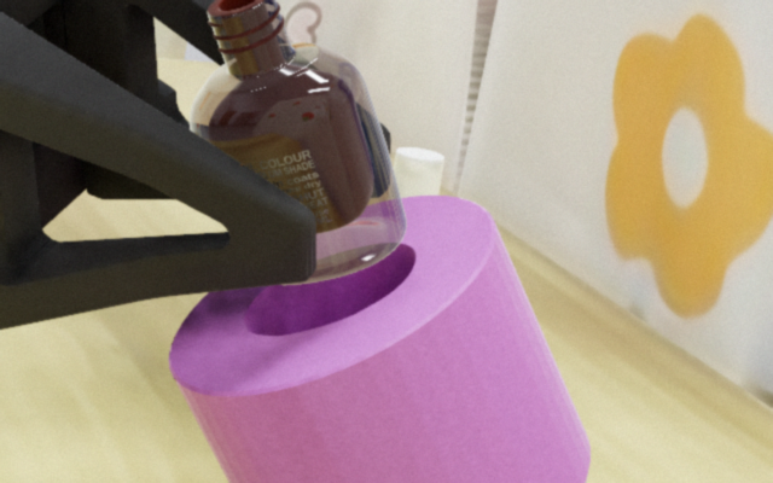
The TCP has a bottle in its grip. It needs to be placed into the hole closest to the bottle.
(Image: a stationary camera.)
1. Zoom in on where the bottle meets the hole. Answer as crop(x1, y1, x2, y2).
crop(220, 0, 700, 480)
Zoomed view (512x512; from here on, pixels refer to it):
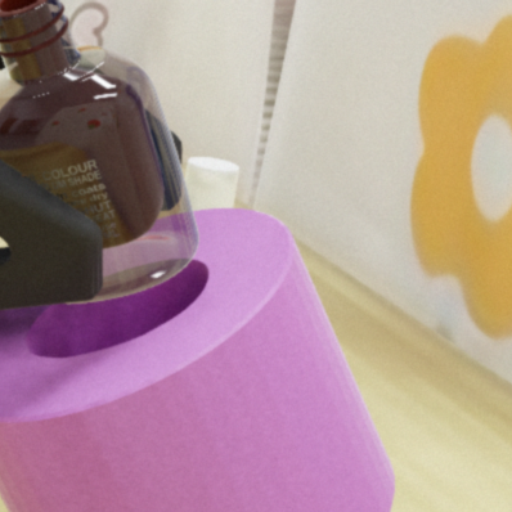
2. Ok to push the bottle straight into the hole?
No. Swing the bottle's rear end 5° to the left and 4° away from the viewer, pivoting on its leading end. Shift the bottle 3 mm to the left and 3 mm away from the viewer. Then guide it straight in.
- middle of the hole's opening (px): (116, 307)
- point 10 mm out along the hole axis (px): (94, 260)
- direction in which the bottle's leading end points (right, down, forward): [0.29, 0.85, 0.45]
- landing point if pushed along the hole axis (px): (134, 305)
